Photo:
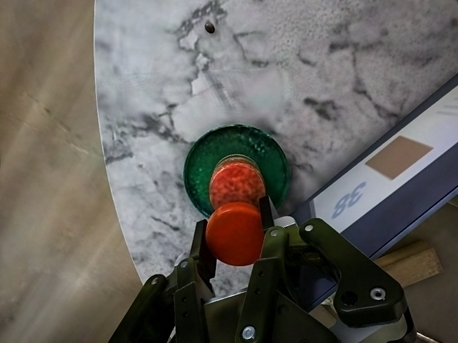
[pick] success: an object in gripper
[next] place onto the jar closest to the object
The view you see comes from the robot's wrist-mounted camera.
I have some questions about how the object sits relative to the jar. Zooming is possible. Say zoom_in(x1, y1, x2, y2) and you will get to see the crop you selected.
zoom_in(150, 120, 310, 280)
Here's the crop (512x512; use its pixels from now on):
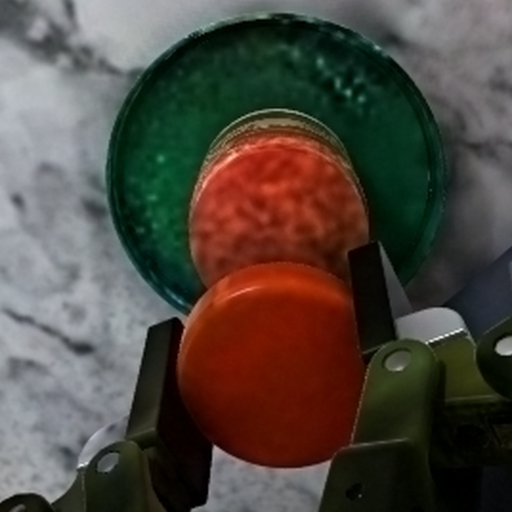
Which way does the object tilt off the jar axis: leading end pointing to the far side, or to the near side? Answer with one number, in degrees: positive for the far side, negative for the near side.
-7
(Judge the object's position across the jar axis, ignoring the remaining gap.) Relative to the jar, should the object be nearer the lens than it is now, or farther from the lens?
Nearer
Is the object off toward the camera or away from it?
away
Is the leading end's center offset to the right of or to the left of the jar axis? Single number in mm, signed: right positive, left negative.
2.2
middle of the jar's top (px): (279, 239)
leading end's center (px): (282, 355)
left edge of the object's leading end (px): (179, 347)
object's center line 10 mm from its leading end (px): (280, 381)
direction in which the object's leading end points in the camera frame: [0.07, -0.33, 0.94]
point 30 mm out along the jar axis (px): (275, 287)
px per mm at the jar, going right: 4.6
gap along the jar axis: 13.1 mm
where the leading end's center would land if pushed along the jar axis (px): (283, 330)
